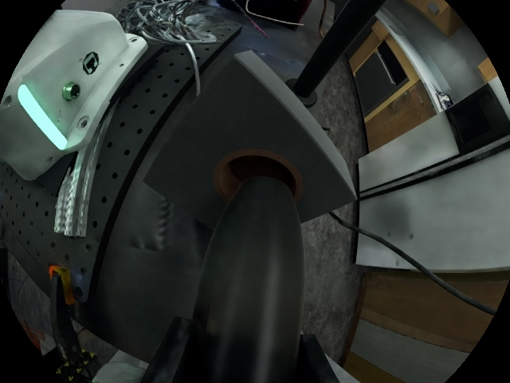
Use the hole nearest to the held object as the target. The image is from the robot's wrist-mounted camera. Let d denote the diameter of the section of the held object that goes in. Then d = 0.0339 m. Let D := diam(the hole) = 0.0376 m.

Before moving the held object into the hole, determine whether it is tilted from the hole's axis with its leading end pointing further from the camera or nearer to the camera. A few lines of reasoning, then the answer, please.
Leading end at (264, 191)
50 mm back along its center line: (248, 303)
If it were straight, that would be at (245, 300)
The difference has a component of 3.7 px further from the camera
At about 0.47 px/mm, that's 3.7 / 0.47 = 7.9 mm
Its rear end leans asin(7.9 / 50) = 9° that way, so its leading end points nearer to the camera
Answer: nearer
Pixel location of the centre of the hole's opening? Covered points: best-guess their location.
(257, 187)
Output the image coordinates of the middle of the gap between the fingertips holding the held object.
(240, 345)
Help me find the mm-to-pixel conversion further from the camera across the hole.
1.5
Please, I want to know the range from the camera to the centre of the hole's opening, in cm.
8.9 cm
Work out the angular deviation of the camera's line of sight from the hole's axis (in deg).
45
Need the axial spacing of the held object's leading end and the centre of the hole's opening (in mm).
1.7
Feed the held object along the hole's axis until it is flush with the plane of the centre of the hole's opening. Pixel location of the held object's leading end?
(265, 188)
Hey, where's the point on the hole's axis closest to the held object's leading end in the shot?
(256, 190)
